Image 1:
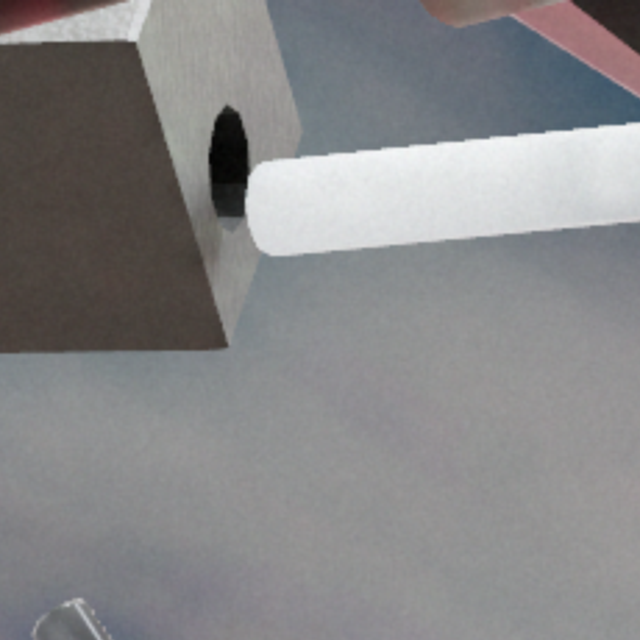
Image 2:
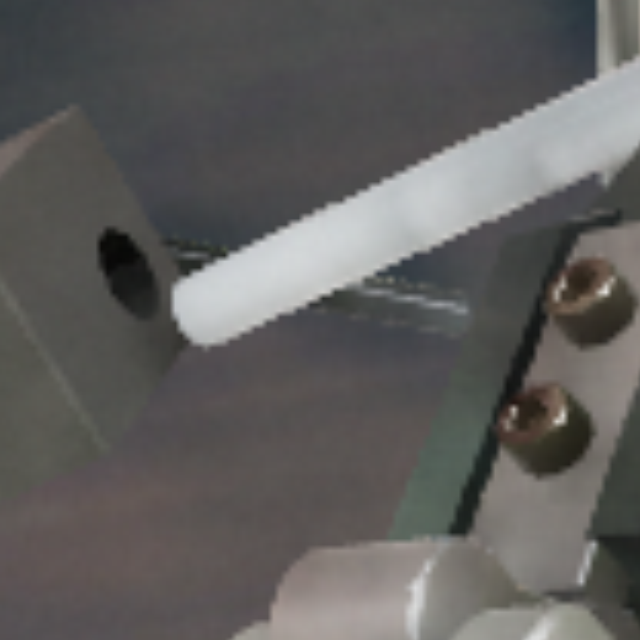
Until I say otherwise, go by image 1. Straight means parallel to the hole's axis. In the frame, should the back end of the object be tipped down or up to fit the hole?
down
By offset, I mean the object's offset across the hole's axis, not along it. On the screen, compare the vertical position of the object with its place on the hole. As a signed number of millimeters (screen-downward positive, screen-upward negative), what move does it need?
-2.9 mm
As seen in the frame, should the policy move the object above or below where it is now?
Above
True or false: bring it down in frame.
False
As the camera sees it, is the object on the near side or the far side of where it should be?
the near side
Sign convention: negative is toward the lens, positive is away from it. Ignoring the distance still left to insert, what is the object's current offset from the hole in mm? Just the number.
-4.8
